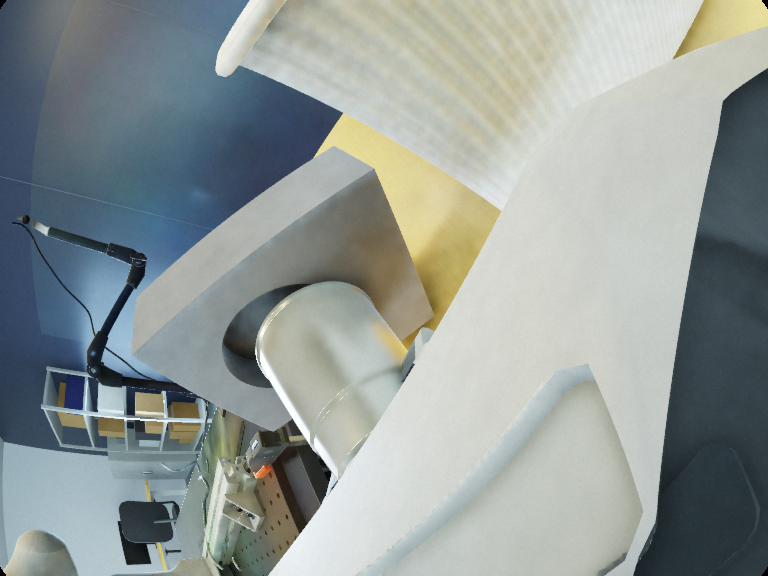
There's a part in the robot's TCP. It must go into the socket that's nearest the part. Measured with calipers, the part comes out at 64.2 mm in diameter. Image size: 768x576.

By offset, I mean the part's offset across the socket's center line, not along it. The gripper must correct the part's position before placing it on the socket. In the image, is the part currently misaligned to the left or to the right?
To the right
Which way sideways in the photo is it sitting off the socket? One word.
right
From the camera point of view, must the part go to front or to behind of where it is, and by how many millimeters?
To front, 3.0 mm
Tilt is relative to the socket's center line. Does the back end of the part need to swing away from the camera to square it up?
Yes
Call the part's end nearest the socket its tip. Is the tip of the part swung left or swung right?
It's swung left.
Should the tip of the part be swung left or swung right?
It should be swung right.
